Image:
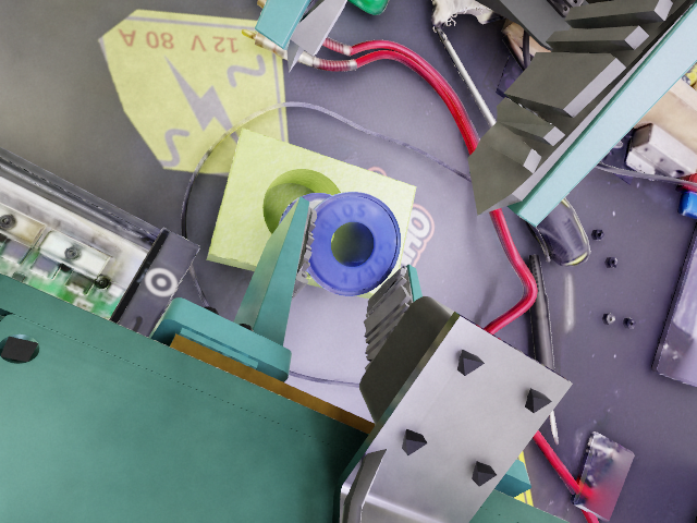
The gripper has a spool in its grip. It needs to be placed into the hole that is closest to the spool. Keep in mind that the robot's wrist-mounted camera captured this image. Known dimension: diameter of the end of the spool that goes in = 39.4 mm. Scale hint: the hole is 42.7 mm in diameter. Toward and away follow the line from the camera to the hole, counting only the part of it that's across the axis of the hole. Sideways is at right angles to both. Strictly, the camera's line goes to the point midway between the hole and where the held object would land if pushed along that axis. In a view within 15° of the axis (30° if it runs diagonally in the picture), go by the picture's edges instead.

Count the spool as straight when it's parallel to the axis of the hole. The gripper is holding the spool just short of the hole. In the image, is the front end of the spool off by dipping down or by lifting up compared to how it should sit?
up
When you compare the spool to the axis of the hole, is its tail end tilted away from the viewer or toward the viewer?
Toward
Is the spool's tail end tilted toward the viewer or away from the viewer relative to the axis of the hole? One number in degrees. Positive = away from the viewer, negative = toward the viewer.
-7
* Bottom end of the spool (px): (317, 233)
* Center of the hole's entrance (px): (305, 209)
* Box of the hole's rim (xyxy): [262, 169, 345, 252]
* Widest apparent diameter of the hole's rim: 85 px
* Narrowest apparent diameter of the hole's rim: 80 px
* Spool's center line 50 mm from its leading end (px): (350, 245)
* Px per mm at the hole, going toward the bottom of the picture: 2.0
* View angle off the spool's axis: 15°
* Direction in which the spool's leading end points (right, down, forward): [-0.31, -0.15, 0.94]
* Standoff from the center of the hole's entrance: 8.7 mm
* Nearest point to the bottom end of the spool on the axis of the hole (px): (309, 206)
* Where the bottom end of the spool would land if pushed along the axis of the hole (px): (313, 235)
